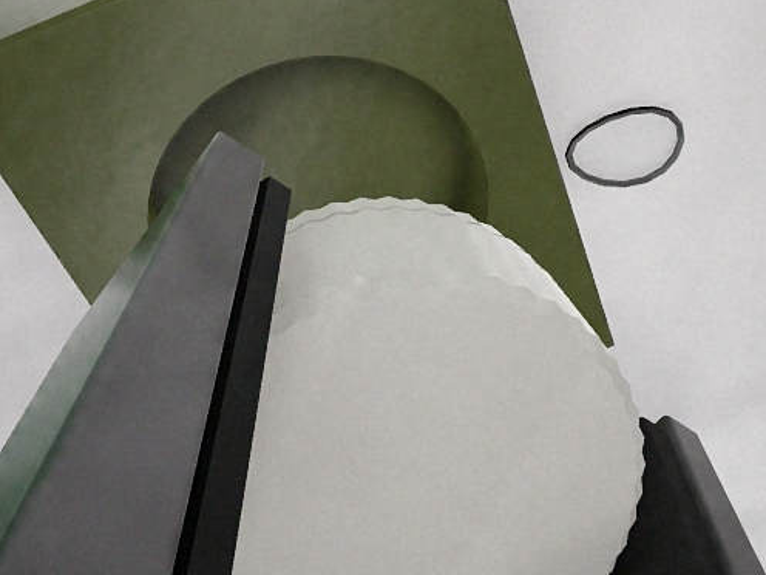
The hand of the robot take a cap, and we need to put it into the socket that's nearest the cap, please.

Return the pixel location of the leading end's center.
[374, 391]
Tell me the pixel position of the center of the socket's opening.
[324, 218]
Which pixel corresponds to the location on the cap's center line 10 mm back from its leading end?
[392, 449]
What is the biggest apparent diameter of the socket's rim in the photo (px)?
344
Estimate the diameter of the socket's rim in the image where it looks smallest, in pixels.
298
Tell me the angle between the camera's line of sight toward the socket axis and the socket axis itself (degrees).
30
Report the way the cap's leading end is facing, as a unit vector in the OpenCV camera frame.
[-0.19, -0.30, 0.93]
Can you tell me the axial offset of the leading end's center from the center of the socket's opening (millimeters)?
34
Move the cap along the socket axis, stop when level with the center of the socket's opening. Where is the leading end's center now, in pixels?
[327, 219]
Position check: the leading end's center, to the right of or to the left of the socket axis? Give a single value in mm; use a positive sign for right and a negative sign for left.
0
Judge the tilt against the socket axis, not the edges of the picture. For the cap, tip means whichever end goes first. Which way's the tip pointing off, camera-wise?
Away from the camera.
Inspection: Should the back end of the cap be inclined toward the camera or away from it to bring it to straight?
The back end should be inclined 10° away from the camera.
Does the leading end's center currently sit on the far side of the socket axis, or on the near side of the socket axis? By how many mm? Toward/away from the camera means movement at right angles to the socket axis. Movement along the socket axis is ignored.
0 mm
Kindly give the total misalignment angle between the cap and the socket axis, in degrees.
11
